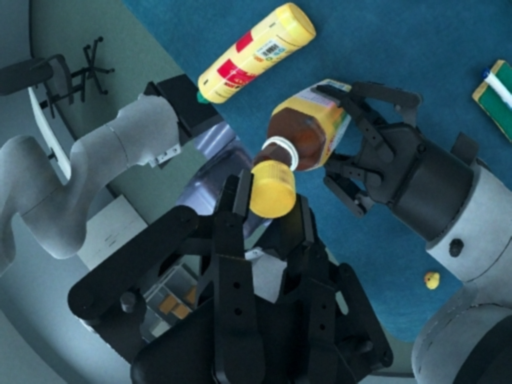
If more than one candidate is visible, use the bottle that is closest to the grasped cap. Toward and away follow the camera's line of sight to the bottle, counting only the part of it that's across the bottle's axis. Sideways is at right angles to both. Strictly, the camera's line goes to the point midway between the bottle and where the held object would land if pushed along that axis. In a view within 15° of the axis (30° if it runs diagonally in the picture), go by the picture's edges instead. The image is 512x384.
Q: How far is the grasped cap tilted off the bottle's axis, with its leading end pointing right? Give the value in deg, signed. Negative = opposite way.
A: -21

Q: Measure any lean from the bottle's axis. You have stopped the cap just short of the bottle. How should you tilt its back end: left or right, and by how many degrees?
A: Left, 21°

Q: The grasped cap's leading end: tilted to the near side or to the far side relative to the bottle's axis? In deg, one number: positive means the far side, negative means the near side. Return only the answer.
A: +16

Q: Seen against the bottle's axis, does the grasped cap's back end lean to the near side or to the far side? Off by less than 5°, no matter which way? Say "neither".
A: Near side

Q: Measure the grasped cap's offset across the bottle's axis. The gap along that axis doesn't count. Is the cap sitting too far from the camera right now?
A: No

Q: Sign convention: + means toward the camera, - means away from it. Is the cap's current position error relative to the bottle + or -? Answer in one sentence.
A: The error is +.

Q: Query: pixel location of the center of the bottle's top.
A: (266, 168)

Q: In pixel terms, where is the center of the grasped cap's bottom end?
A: (270, 180)

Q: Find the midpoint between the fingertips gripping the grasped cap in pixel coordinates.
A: (267, 200)

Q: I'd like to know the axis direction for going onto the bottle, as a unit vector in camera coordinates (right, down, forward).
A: [0.51, -0.56, 0.65]

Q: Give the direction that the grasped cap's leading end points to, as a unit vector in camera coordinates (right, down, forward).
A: [0.07, -0.63, 0.78]

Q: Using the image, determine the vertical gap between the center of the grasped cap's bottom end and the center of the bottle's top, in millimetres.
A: 12.2

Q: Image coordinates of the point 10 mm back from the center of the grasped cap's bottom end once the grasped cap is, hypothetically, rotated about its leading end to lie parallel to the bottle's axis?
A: (262, 189)

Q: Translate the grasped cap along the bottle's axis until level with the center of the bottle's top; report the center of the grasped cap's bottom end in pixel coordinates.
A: (279, 170)
